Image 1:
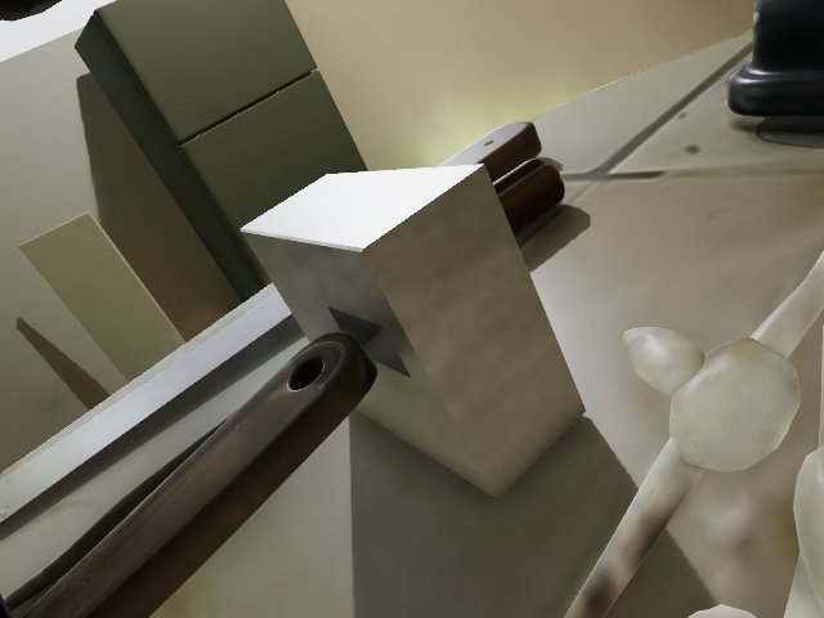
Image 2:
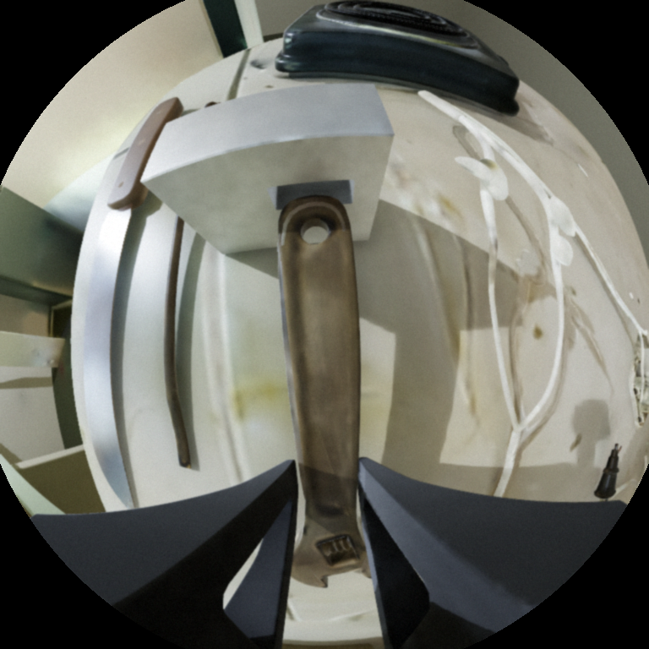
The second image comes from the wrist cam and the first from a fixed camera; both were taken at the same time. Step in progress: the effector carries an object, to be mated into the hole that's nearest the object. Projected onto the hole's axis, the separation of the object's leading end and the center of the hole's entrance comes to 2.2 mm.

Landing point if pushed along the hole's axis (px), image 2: (312, 194)
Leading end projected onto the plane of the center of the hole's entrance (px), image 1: (366, 339)
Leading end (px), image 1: (359, 345)
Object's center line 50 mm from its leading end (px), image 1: (177, 522)

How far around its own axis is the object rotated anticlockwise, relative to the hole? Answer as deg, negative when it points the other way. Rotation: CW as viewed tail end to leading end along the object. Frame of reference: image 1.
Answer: -1.4
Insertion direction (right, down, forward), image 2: [-0.05, -0.99, 0.12]

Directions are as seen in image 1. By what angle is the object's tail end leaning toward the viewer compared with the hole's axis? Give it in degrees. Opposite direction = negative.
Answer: -3.7

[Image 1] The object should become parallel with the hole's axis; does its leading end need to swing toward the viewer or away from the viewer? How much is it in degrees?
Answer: Away, 3.7 deg
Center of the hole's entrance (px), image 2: (312, 194)
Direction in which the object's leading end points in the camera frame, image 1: [0.68, -0.67, 0.29]
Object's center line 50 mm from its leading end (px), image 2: (320, 356)

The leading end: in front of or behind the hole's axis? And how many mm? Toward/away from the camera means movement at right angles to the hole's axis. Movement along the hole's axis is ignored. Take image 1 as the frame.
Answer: In front, 0.3 mm

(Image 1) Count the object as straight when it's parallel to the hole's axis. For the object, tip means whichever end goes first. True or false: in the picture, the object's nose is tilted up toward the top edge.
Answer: True

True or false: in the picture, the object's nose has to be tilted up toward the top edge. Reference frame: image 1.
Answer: False
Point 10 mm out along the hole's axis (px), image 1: (330, 367)
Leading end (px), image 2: (312, 199)
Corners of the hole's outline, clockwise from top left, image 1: (326, 305), (382, 326), (412, 378), (352, 350)
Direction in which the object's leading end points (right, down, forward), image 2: [-0.05, -1.00, -0.02]
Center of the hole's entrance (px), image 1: (366, 339)
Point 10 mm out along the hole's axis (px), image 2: (313, 219)
